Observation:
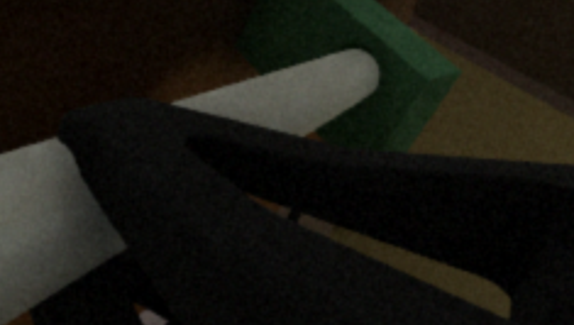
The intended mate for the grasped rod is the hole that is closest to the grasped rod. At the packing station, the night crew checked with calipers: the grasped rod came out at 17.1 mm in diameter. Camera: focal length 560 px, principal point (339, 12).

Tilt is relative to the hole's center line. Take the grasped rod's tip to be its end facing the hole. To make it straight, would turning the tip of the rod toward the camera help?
Yes
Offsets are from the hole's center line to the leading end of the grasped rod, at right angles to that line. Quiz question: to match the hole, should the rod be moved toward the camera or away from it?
Away from it
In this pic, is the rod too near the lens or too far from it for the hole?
Too near
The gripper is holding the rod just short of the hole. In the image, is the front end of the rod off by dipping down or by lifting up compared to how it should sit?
up
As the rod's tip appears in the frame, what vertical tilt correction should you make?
Tip tilted down
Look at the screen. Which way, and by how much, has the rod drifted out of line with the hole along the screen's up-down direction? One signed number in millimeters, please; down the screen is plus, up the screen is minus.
+2 mm
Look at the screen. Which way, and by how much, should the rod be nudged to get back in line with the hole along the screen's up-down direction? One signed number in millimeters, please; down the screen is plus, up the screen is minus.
-2 mm
